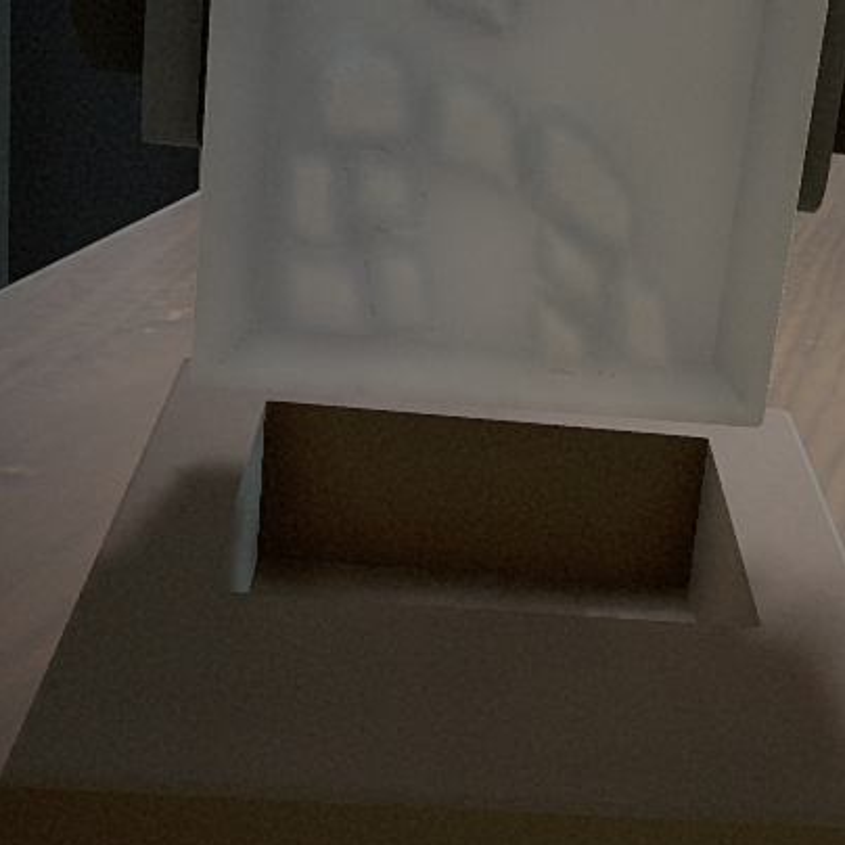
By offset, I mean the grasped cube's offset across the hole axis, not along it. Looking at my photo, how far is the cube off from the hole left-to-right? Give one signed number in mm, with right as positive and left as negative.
-3.9 mm
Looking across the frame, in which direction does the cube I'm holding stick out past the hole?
To the left.
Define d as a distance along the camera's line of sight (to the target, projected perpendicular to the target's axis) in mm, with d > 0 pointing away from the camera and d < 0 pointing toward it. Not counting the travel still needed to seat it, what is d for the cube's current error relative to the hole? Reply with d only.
-5.1
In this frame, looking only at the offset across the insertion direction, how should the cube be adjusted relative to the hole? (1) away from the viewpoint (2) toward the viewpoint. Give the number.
1
